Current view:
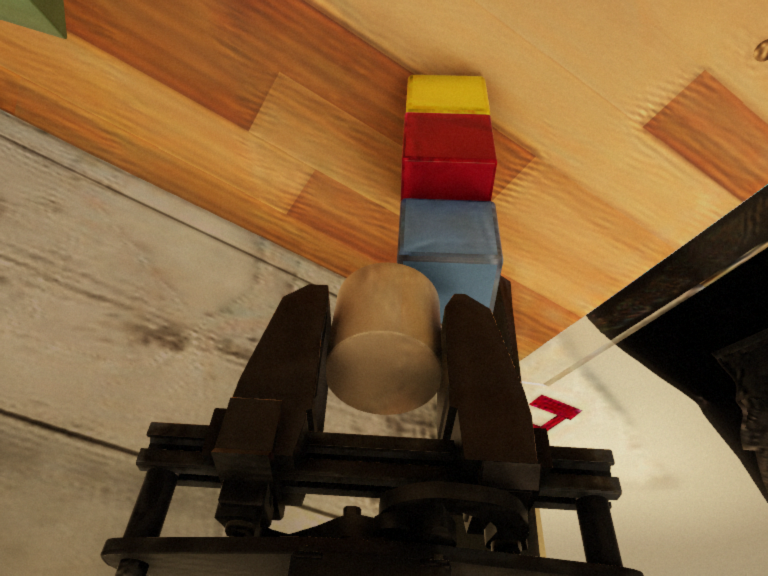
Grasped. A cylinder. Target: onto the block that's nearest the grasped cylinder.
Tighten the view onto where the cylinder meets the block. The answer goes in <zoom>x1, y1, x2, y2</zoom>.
<zoom>170, 70, 540, 440</zoom>
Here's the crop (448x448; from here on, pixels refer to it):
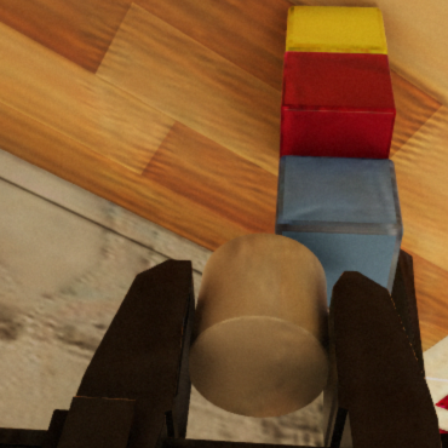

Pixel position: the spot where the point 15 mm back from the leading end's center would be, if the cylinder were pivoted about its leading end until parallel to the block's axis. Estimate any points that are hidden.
(260, 331)

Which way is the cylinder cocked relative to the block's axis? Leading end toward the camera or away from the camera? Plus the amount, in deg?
8° away

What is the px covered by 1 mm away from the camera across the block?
2.9

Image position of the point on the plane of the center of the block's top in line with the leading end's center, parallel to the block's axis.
(265, 258)

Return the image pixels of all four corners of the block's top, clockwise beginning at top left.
(274, 225), (405, 230), (388, 313), (273, 308)

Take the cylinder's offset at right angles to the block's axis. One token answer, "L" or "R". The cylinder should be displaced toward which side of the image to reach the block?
R

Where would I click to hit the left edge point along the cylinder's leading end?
(202, 282)

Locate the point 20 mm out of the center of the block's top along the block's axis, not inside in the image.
(336, 334)

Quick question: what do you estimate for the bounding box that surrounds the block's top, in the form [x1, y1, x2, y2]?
[273, 225, 405, 313]

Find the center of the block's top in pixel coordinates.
(334, 271)

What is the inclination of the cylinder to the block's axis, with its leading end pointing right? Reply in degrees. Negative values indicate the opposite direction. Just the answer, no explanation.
-1

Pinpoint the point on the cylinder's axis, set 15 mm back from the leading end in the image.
(261, 325)

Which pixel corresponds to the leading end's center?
(264, 282)

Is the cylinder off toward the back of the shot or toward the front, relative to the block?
Toward the front

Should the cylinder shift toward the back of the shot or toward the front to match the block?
Toward the back
